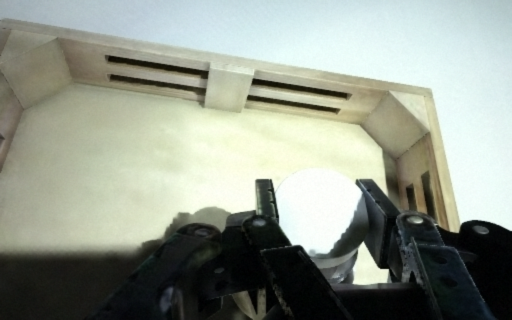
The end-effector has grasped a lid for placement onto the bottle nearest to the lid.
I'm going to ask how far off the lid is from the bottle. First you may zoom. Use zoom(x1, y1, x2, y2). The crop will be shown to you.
zoom(220, 130, 410, 320)
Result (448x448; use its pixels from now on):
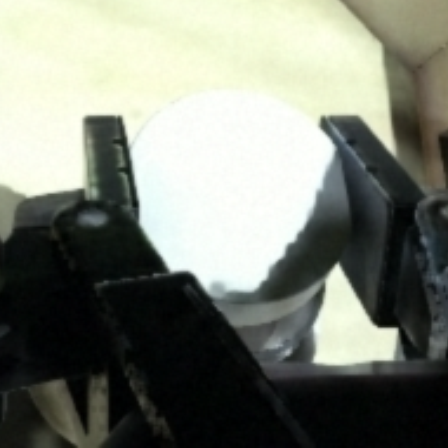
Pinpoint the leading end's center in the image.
(227, 214)
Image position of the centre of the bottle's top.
(239, 264)
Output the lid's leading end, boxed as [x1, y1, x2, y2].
[116, 116, 339, 325]
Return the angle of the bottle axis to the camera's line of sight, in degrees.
25
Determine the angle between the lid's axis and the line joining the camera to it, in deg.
24
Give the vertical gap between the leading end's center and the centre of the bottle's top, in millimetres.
8.4
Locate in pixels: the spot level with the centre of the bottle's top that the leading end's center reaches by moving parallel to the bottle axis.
(212, 227)
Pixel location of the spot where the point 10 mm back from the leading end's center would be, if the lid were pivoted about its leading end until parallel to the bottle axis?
(247, 196)
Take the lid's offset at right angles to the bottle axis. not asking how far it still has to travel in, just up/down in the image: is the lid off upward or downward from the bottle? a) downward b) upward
b
